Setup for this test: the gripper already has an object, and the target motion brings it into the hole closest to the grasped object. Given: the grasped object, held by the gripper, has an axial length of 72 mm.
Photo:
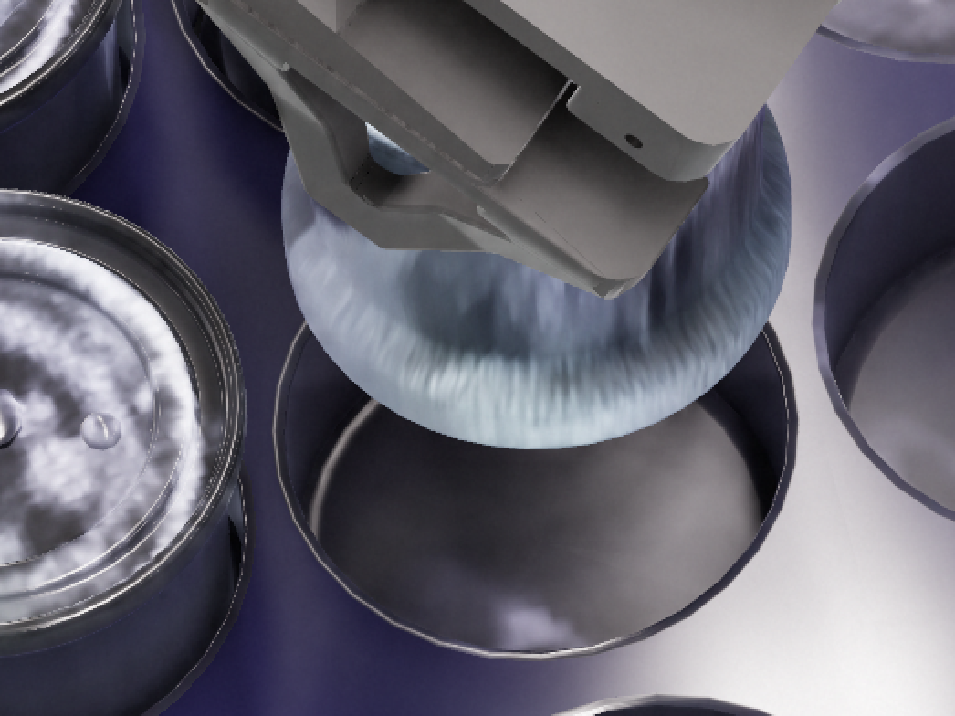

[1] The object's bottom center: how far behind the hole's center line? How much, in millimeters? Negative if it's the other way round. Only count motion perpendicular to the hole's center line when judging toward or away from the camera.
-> 9.1

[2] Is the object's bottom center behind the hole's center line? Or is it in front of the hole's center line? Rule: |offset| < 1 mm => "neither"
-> behind

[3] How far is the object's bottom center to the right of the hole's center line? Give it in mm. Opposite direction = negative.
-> 1.4

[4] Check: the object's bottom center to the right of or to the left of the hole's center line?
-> right
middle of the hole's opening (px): [537, 426]
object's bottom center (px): [538, 234]
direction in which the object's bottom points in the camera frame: [-0.03, 0.50, 0.86]
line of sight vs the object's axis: 32 deg
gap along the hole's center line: 37.4 mm
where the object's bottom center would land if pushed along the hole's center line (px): [545, 370]
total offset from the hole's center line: 9.2 mm
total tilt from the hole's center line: 0 deg
